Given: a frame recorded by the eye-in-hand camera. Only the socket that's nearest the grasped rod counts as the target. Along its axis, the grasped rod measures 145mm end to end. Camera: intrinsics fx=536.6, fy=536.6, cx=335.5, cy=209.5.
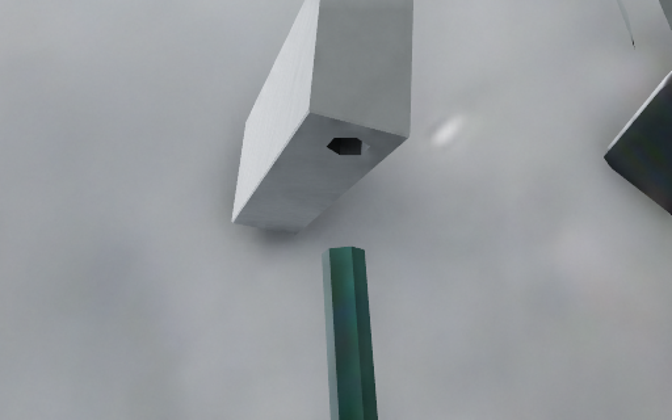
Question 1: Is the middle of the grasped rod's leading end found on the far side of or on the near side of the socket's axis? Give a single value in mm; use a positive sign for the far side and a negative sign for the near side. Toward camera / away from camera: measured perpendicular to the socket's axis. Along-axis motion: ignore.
0.4
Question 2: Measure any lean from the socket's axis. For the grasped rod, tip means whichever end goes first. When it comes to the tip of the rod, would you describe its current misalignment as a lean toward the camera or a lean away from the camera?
Toward
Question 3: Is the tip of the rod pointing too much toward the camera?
Yes
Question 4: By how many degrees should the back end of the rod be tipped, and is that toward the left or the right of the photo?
7°, toward the left.
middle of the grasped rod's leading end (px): [342, 251]
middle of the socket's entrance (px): [347, 146]
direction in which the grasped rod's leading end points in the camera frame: [-0.06, -0.95, 0.31]
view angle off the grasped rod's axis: 77°
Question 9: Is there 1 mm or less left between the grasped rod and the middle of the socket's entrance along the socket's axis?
no
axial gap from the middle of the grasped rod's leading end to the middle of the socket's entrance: 21.2 mm
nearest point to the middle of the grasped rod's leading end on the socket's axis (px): [340, 250]
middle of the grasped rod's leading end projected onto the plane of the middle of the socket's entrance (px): [350, 147]
